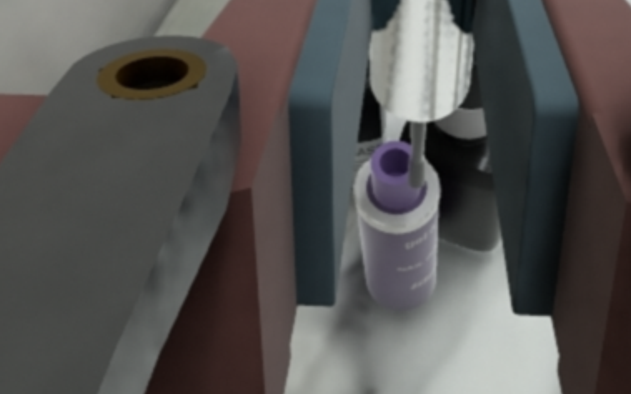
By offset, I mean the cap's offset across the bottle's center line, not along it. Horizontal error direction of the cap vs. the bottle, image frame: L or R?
R
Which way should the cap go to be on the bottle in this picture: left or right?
left
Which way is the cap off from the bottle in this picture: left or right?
right
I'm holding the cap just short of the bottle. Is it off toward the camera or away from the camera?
It's off toward the camera.
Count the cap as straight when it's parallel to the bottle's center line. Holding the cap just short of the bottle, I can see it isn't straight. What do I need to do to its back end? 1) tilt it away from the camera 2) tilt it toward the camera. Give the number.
1
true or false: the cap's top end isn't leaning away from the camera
true
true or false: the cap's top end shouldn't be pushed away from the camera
false
